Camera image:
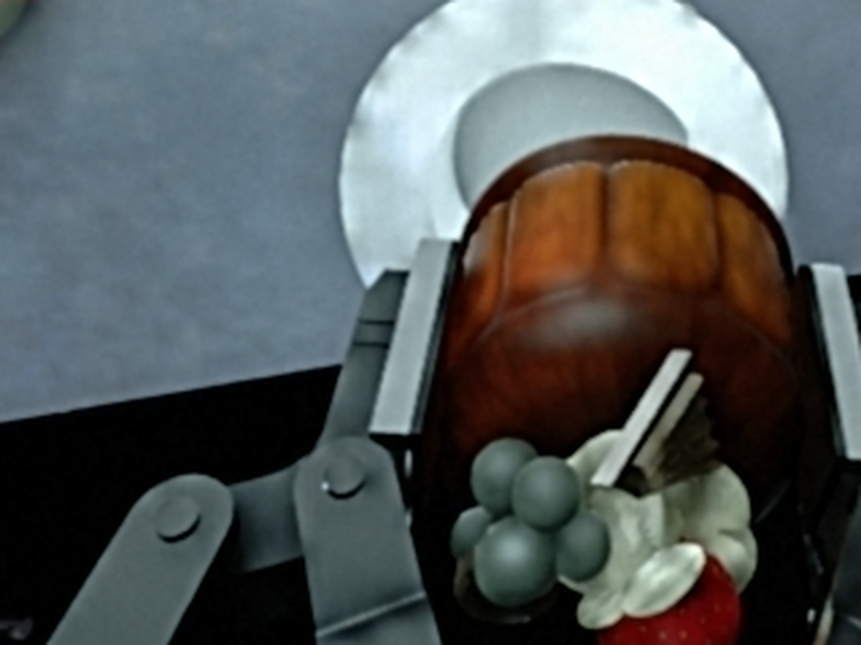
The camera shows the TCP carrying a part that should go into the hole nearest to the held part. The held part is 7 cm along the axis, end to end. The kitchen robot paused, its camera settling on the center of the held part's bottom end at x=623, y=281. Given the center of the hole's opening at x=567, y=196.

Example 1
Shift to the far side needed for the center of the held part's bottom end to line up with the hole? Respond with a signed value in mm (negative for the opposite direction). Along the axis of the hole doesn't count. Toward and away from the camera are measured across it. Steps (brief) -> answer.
Leading end at x=623, y=281, hole at x=567, y=196
Gap along the axis ≈ 51.0 mm
Pushed straight in, it lands at x=617, y=200
Its miss has a component of 3.1 px to the far side
Scale that way ≈ 3.98 px/mm
Offset = 3.1 / 3.98 = 0.8 mm
Final answer: -0.8
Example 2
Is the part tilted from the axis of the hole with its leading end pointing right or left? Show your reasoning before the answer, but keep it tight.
Leading end at x=623, y=281
50 mm back along its center line: x=614, y=485
If it were straight, that would be at x=633, y=421
The difference has a component of 16.5 px left
At about 7.21 px/mm, that's 16.5 / 7.21 = 2.3 mm
Its rear end leans asin(2.3 / 50) = 3° that way, so its leading end points right
Final answer: right
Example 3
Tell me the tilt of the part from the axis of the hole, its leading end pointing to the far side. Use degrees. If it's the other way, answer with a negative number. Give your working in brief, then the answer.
Leading end at x=623, y=281
50 mm back along its center line: x=614, y=485
If it were straight, that would be at x=633, y=421
The difference has a component of 69.2 px to the far side
At about 6.58 px/mm, that's 69.2 / 6.58 = 10.5 mm
Its rear end leans asin(10.5 / 50) = 12° that way, so its leading end points to the near side
Final answer: -12
